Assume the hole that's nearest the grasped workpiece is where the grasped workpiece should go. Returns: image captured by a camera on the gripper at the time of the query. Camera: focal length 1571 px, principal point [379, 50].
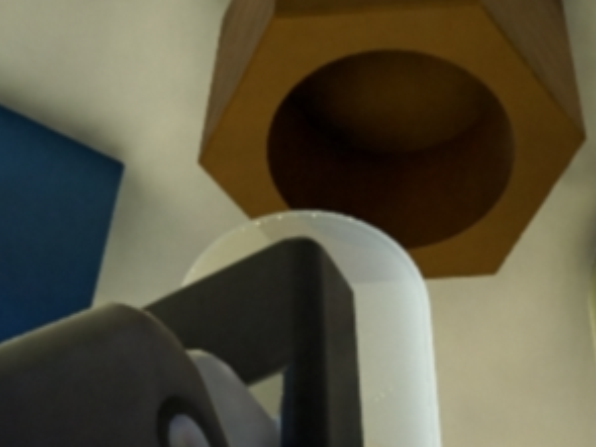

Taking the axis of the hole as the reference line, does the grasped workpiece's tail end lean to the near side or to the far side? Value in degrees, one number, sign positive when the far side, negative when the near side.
-8.1
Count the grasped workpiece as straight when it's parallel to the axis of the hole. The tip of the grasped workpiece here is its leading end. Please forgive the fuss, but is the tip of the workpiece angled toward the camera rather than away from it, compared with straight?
No
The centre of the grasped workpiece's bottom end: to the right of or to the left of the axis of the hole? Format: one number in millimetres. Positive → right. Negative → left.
-8.4
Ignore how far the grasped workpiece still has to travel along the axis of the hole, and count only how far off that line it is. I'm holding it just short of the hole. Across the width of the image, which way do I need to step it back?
To the right.
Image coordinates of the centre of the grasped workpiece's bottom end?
[303, 319]
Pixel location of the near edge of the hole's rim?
[396, 49]
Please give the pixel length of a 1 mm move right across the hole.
9.0
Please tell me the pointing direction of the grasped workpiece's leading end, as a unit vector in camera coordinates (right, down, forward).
[-0.07, -0.42, 0.91]
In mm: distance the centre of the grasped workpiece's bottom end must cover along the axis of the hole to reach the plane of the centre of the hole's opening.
27.0 mm
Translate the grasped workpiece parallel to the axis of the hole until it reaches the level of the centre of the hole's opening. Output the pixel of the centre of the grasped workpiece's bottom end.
[314, 152]
